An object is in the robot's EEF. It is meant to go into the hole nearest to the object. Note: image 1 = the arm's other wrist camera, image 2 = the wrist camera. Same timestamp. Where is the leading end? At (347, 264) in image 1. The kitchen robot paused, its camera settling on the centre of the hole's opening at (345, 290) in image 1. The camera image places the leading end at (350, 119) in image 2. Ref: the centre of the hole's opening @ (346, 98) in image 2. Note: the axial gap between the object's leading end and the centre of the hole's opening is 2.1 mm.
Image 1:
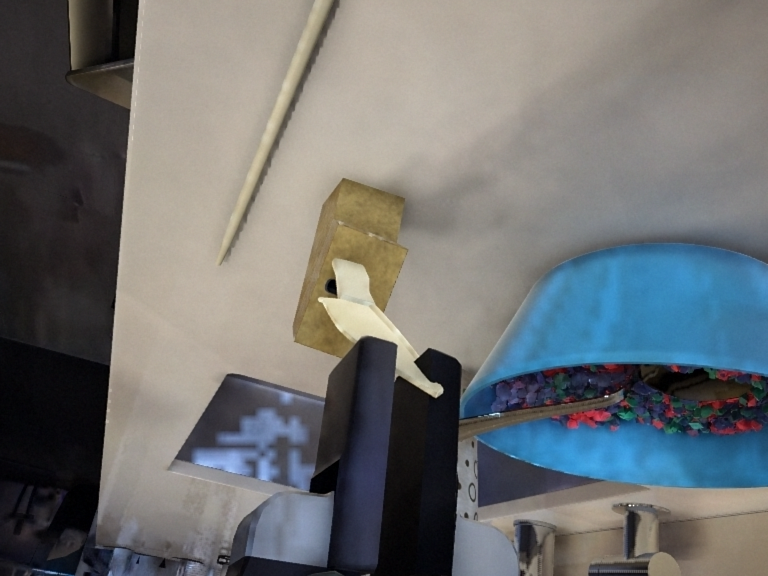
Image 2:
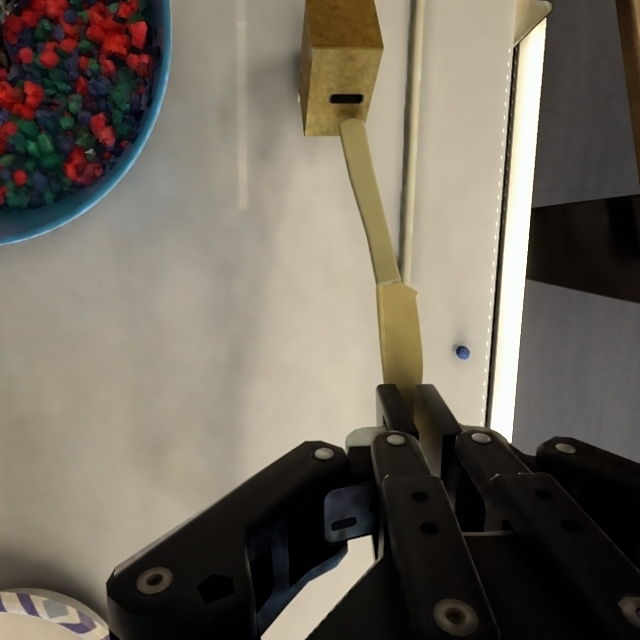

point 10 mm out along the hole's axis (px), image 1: (347, 295)
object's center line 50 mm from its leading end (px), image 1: (360, 287)
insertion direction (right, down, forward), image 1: [-0.14, -0.15, 0.98]
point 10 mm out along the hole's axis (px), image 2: (349, 117)
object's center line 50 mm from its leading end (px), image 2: (366, 213)
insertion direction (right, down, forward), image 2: [-0.10, -0.92, 0.37]
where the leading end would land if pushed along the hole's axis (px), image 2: (349, 115)
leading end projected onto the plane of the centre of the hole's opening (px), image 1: (347, 264)
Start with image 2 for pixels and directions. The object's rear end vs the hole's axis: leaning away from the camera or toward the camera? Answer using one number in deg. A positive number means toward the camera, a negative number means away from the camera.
1
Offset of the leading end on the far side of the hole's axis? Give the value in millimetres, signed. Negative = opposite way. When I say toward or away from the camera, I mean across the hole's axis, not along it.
9.9
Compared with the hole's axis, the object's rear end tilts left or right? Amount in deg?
right, 1°
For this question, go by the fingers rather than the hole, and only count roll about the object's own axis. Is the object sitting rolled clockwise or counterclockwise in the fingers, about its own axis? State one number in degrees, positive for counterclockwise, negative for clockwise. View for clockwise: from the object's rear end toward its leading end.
2
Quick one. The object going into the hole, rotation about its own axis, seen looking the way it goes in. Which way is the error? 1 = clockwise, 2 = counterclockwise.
2
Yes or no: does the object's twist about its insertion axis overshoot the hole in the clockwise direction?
No
